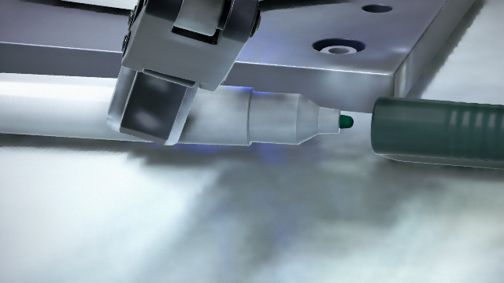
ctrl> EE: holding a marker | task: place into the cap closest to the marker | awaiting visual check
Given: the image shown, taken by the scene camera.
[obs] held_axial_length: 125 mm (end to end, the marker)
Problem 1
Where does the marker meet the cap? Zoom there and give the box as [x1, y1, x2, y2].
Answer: [250, 40, 410, 200]
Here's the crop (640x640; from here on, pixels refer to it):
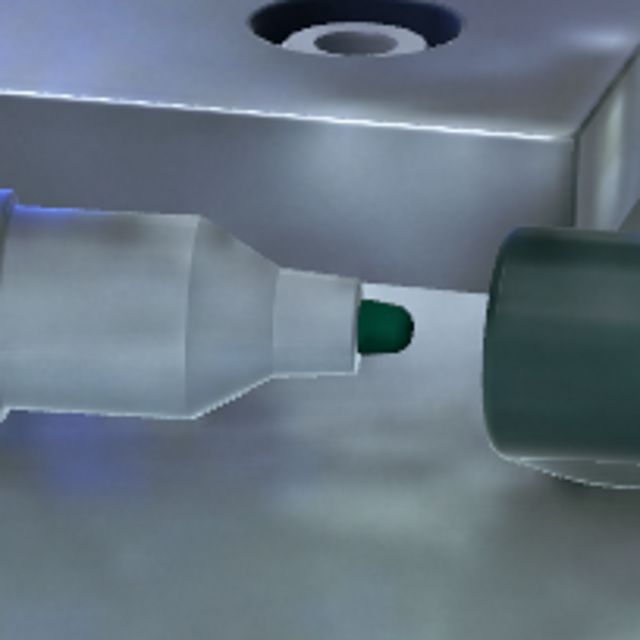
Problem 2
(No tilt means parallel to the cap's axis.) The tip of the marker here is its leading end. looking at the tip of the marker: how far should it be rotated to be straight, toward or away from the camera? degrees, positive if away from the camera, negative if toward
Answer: -8°
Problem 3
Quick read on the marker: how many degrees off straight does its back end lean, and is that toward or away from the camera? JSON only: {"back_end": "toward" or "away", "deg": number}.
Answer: {"back_end": "toward", "deg": 8}
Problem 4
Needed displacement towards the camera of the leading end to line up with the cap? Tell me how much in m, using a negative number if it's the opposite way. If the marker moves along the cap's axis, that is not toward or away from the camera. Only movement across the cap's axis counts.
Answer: 0.0004
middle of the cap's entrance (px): (505,340)
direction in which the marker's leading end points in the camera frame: [0.99, 0.06, -0.13]
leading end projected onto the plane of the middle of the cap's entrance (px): (507,337)
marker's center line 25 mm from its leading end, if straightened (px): (85,304)
